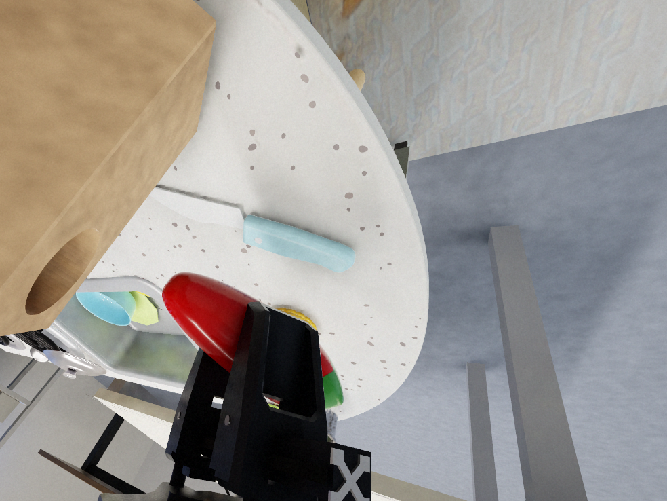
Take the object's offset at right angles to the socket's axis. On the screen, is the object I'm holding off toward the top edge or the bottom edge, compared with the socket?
top
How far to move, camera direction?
10.4 mm toward the camera.
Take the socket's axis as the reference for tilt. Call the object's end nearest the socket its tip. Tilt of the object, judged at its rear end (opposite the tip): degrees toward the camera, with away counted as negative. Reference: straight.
-7°
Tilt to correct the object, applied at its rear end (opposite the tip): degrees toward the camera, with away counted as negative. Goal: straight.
7°
